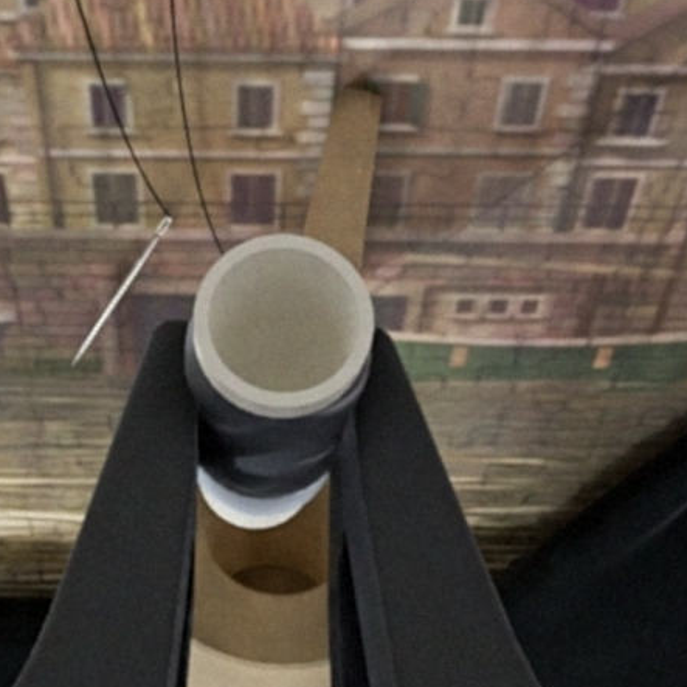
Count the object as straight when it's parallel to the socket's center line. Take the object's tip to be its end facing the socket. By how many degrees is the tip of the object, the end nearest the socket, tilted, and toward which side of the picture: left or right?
2° to the left

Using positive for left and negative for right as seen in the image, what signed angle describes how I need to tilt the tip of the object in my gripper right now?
-2°

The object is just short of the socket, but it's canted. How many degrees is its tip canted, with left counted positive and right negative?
+2°

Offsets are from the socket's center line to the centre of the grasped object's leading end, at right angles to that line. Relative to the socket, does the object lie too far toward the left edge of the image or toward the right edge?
It lies too far toward the left edge.

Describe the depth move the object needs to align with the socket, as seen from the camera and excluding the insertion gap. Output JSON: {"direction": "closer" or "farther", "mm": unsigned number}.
{"direction": "closer", "mm": 0.9}

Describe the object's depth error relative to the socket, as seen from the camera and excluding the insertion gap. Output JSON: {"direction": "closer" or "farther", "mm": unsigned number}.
{"direction": "farther", "mm": 0.9}

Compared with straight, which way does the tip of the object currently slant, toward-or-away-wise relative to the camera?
Away from the camera

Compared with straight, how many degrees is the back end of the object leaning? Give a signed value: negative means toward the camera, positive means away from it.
-24°
